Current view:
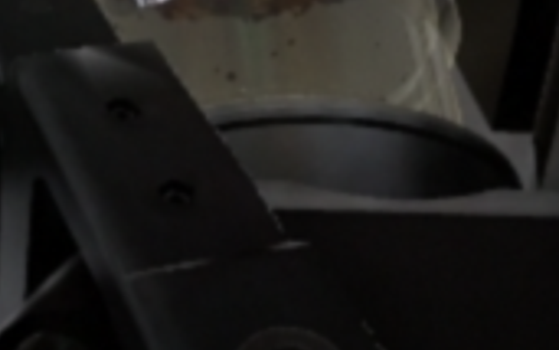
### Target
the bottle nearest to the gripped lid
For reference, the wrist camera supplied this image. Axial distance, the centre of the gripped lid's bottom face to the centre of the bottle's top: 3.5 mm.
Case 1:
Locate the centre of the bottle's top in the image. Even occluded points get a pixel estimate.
(273, 187)

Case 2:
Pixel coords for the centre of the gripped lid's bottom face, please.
(278, 211)

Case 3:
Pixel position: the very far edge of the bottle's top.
(284, 268)

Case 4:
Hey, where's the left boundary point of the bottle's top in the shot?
(84, 202)

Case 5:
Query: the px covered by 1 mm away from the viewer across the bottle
4.6

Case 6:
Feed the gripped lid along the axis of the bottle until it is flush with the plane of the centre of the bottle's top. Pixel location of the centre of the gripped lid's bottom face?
(274, 179)

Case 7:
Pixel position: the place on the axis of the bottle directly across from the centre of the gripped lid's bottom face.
(278, 219)

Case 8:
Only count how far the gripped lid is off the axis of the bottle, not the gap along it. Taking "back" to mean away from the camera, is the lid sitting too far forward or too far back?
too far forward

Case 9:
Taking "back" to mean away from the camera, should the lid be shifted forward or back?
back

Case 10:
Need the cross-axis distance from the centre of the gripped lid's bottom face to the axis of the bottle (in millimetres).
1.8 mm
